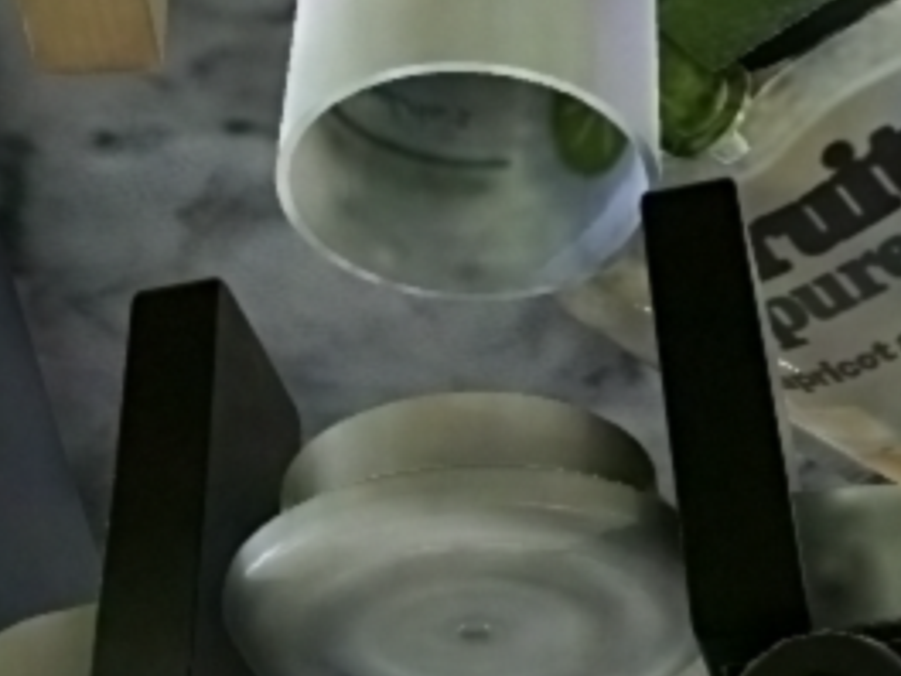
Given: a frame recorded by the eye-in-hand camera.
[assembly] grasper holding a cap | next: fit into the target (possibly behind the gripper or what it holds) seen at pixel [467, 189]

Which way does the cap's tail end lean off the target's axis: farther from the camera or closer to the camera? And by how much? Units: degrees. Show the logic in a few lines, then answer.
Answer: If it were straight, the cap would be seen about 60° from end-on
It's seen about 60° from end-on
Its tail end leans 60 - 60 = 0°
Answer: 0°

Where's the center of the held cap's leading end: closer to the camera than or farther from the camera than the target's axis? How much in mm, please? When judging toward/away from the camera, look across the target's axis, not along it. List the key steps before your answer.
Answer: Leading end at (469, 495), target at (467, 189)
Gap along the axis ≈ 22.9 mm
Pushed straight in, it lands at (480, 243)
Its miss has a component of 52.9 px farther from the camera
Scale that way ≈ 7.72 px/mm
Offset = 52.9 / 7.72 = 6.9 mm
Answer: 6.9 mm farther
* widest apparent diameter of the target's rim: 360 px
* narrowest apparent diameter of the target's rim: 221 px
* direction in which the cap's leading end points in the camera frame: [-0.02, -0.77, 0.63]
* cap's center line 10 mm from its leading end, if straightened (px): (464, 621)
